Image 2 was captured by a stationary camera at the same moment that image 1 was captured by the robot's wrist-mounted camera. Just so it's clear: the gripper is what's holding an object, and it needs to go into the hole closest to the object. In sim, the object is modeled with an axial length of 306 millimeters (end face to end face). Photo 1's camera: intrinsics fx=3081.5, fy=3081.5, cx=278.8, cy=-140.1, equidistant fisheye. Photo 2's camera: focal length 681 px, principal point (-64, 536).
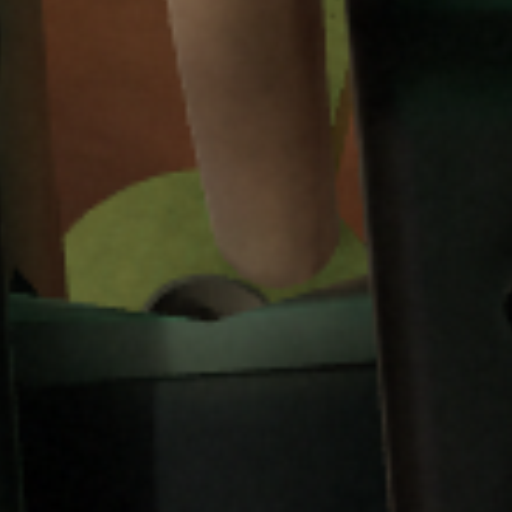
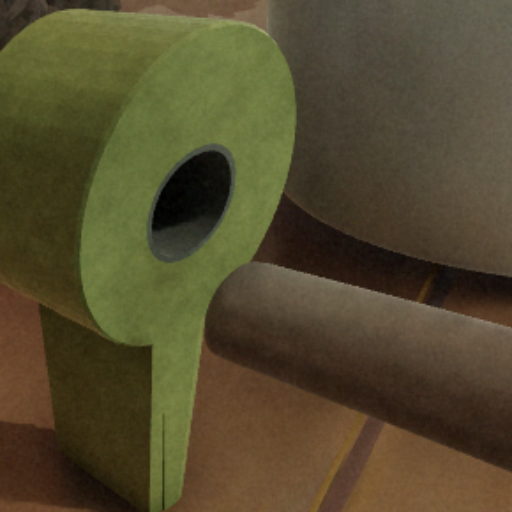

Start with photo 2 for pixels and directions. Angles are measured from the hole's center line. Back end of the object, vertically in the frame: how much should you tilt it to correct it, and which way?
3.4°, down

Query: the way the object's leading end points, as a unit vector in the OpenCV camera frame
[-0.58, -0.50, 0.65]

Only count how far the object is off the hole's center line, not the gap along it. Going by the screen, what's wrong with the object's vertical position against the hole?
It's low

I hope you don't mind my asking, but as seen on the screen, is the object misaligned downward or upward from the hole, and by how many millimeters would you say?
Downward, 9.3 mm

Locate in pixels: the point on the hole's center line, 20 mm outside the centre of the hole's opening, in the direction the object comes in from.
(335, 248)

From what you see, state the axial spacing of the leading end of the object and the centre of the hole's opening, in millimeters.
10.4 mm

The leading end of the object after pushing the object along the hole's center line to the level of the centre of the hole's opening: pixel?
(161, 279)

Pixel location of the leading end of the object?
(224, 305)

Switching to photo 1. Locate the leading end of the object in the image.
(278, 241)

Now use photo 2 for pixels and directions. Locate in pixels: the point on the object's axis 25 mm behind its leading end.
(437, 374)

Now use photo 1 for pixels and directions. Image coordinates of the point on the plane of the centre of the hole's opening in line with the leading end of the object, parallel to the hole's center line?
(277, 278)

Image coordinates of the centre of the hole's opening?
(210, 338)

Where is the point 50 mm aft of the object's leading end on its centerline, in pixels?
(242, 30)

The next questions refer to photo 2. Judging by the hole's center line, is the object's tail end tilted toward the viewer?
No

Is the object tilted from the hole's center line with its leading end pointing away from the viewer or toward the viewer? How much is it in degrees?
Toward, 2.4 deg

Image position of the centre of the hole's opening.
(191, 205)

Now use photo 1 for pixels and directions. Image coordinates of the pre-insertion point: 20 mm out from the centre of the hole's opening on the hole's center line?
(209, 268)
